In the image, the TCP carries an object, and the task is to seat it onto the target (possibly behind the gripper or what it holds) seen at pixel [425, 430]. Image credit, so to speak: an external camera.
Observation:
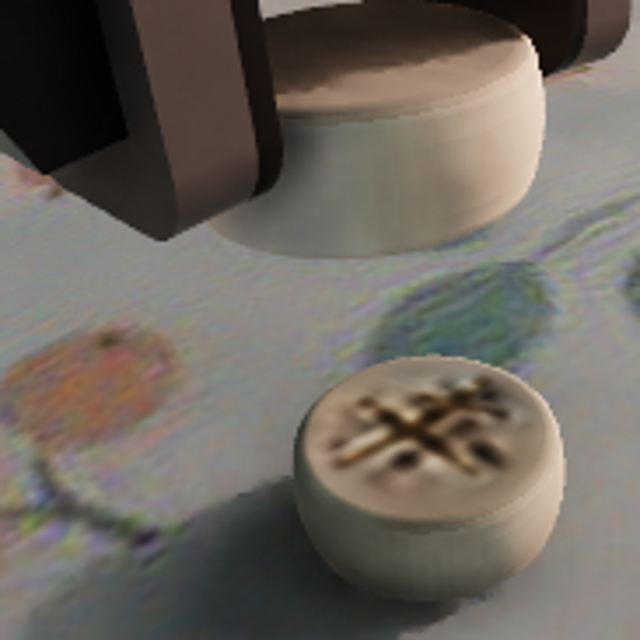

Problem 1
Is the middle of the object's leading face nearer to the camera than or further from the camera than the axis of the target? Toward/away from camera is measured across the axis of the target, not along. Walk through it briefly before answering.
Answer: Lower end at (363, 179), target at (425, 430)
Gap along the axis ≈ 25.7 mm
Pushed straight on, it lands at (390, 449)
Its miss has a component of 15.9 px nearer to the camera
Scale that way ≈ 7.53 px/mm
Offset = 15.9 / 7.53 = 2.1 mm
So: Nearer
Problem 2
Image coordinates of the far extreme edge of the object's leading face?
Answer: (360, 115)
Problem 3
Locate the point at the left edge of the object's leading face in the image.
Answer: (194, 198)
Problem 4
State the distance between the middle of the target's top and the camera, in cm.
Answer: 8.3 cm
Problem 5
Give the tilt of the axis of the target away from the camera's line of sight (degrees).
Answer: 49°
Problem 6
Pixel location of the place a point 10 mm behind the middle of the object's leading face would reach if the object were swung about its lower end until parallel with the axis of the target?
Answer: (349, 45)
